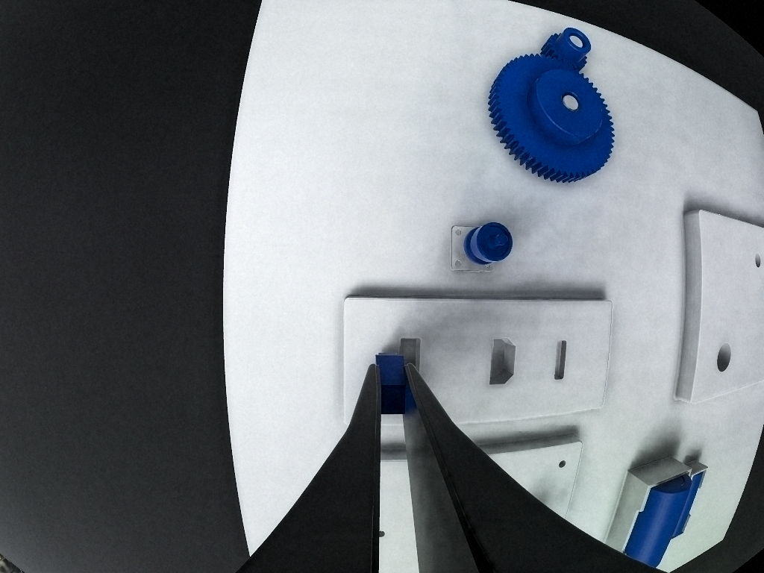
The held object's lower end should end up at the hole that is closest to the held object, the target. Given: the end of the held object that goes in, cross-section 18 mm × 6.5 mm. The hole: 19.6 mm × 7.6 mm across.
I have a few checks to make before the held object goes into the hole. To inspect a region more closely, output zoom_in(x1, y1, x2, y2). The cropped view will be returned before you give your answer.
zoom_in(330, 310, 450, 430)
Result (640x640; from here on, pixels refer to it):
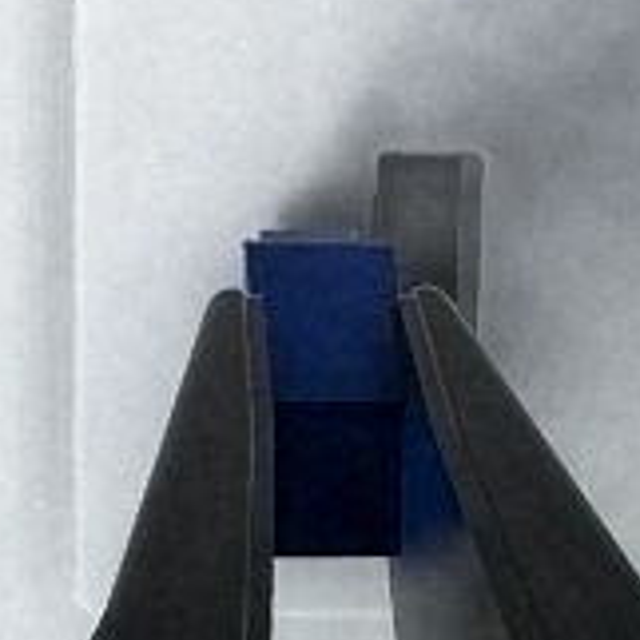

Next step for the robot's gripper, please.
Shift the held object 8.7 mm right and 4.2 mm toward the top of the picture. Then guide it straight in.
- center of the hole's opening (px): (426, 289)
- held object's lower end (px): (303, 355)
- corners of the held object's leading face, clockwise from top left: (259, 229), (354, 230), (346, 476), (254, 476)
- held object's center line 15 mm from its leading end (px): (319, 421)
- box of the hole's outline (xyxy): [368, 152, 484, 422]
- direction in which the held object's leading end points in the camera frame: [-0.05, -0.03, 1.00]
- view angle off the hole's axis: 15°

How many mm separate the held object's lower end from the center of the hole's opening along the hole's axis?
Can't tell exactly from nearly end-on: about 0 to 13 mm. A look from the side would help.
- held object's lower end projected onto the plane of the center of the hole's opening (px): (302, 349)
